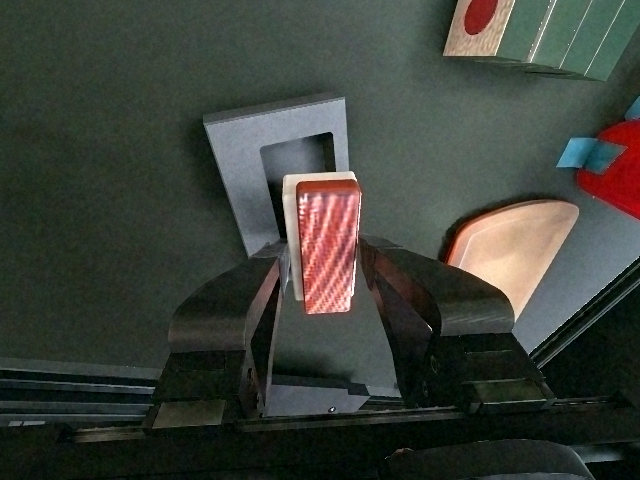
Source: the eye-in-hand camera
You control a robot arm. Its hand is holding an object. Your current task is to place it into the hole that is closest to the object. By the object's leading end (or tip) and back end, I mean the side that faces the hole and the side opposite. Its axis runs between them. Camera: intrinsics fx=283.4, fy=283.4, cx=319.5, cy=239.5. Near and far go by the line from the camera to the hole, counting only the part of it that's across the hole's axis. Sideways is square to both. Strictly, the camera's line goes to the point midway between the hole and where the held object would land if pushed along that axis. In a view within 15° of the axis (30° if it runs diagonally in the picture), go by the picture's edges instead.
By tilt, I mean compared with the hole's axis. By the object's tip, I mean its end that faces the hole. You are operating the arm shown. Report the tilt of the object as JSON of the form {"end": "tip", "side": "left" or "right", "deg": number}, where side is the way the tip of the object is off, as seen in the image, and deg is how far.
{"end": "tip", "side": "right", "deg": 16}
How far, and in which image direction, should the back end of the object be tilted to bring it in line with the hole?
16° to the right
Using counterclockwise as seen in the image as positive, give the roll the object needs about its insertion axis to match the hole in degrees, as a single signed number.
4
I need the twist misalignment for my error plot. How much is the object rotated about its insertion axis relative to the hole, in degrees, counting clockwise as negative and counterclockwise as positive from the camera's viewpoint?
-4°
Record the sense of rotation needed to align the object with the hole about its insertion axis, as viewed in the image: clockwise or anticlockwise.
anticlockwise
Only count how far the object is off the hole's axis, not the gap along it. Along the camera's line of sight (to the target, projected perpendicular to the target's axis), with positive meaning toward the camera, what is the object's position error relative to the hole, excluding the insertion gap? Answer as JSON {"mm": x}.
{"mm": -12.4}
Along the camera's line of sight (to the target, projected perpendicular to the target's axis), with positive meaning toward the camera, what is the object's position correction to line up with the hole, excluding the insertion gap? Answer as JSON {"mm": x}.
{"mm": 12.4}
